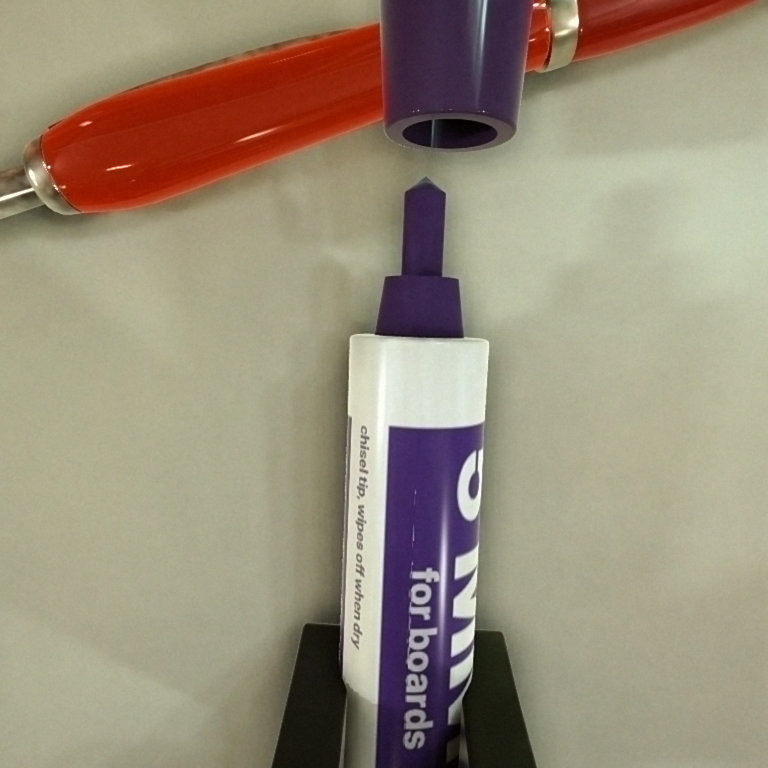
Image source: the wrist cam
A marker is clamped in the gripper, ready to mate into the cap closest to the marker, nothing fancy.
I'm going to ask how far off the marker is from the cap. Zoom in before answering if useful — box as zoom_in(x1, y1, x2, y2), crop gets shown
zoom_in(250, 70, 700, 520)
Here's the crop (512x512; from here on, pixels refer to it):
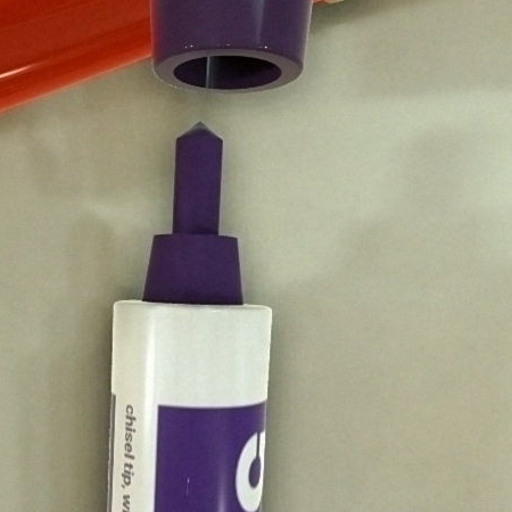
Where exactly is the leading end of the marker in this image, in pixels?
[200, 121]
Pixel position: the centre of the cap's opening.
[227, 73]
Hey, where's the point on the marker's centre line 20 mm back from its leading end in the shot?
[192, 312]
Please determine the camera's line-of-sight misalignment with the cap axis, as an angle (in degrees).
73
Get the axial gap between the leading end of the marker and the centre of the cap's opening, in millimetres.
4.9
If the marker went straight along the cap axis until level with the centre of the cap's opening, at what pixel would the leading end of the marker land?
[202, 72]
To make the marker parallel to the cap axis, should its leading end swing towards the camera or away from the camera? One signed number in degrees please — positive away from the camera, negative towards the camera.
0
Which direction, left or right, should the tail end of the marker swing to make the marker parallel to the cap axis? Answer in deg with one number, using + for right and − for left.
0
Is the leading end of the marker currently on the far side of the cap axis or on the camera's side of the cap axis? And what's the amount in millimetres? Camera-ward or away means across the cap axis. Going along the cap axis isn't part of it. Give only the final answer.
0.4 mm to the camera's side
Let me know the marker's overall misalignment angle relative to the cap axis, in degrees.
0
